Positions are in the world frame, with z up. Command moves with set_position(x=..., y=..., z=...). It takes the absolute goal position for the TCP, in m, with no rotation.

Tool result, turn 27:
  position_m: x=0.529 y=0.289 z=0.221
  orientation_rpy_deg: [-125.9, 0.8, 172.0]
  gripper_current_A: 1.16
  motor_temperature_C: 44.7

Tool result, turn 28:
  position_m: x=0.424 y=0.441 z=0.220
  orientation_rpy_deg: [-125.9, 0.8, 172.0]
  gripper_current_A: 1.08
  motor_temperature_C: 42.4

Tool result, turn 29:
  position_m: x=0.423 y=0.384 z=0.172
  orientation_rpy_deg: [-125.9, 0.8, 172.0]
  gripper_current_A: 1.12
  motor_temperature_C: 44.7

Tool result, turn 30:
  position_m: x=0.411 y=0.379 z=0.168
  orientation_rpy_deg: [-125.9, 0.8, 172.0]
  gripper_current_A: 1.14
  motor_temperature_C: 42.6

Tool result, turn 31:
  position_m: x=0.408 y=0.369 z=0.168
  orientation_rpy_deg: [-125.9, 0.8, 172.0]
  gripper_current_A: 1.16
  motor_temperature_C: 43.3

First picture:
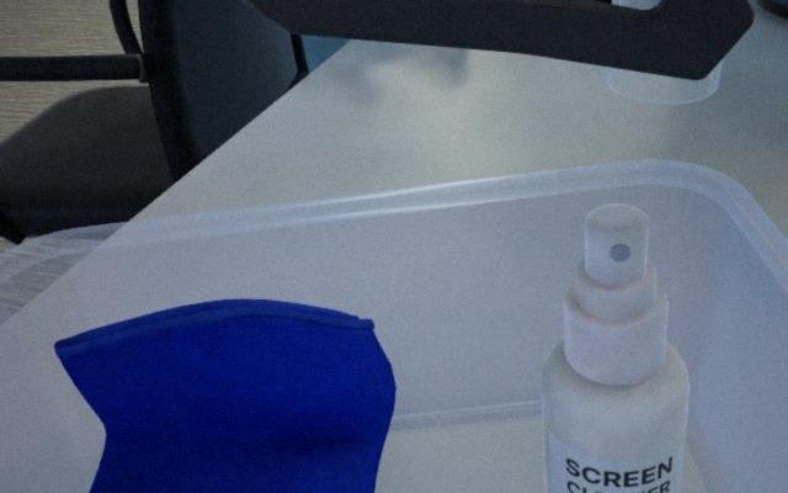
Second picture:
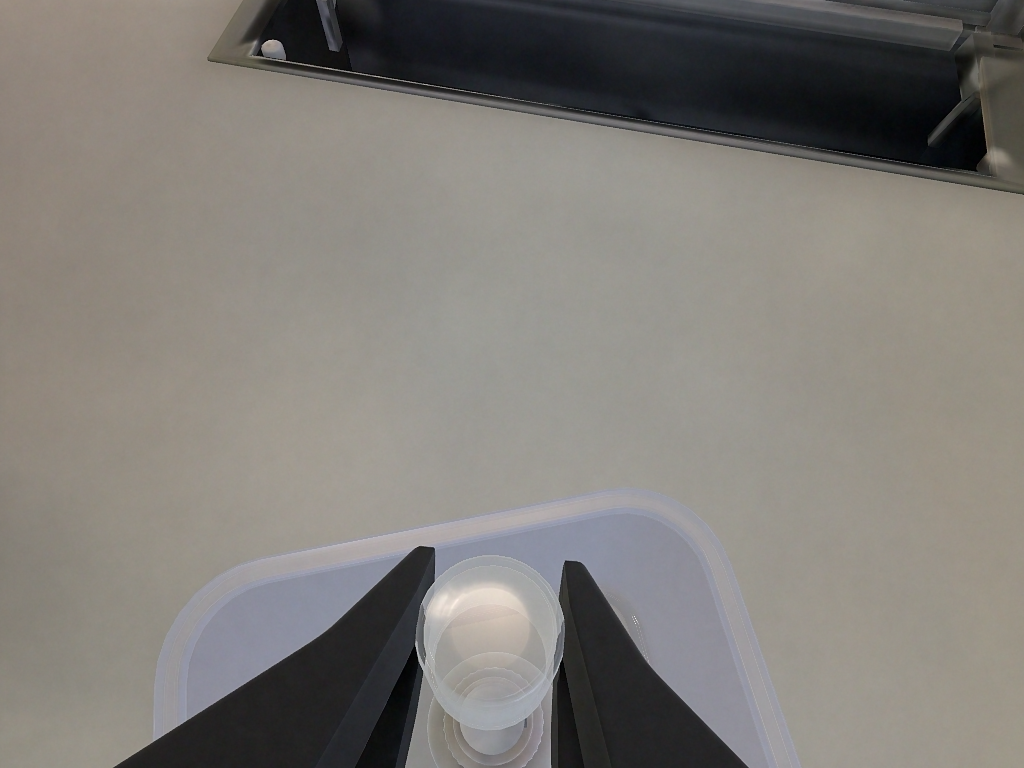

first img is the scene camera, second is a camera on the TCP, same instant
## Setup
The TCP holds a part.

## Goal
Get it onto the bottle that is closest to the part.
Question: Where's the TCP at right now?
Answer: x=0.408 y=0.369 z=0.168
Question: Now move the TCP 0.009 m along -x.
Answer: set_position(x=0.399, y=0.369, z=0.168)
